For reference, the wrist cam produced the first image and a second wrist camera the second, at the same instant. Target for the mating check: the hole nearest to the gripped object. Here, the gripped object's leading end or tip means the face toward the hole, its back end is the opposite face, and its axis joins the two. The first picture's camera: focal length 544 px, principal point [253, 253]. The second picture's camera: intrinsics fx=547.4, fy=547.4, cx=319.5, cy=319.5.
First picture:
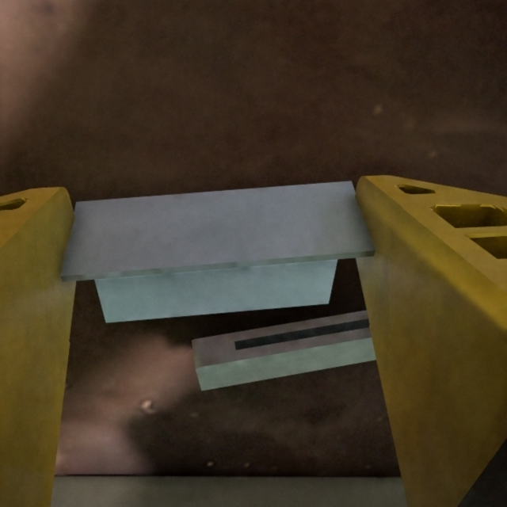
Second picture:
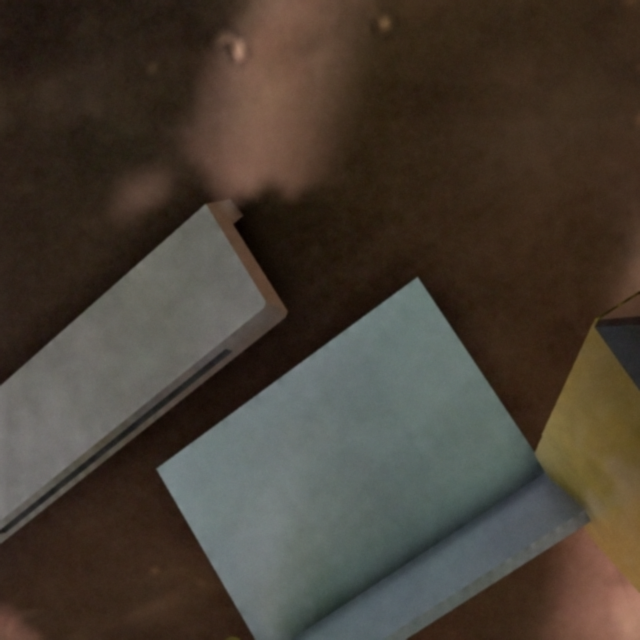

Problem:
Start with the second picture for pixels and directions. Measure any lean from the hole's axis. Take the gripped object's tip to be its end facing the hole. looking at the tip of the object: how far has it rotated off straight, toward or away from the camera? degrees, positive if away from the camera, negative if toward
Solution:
-14°
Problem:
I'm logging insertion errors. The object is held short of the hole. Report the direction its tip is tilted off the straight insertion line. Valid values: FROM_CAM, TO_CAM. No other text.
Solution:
TO_CAM
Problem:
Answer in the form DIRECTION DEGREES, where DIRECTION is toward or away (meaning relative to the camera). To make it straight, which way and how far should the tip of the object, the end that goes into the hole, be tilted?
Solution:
away 14
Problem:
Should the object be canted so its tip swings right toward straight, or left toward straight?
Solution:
Right
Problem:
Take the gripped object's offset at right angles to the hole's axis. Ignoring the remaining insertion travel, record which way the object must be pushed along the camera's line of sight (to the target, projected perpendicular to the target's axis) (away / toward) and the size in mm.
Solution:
Away, 9 mm
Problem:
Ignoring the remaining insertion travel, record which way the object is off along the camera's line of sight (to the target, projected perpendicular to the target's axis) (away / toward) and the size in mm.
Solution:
Toward, 9 mm
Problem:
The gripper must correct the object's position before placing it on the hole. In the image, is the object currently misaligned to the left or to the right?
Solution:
To the right
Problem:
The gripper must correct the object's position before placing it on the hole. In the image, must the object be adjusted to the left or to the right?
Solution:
To the left
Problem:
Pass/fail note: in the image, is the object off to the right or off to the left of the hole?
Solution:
Off to the right
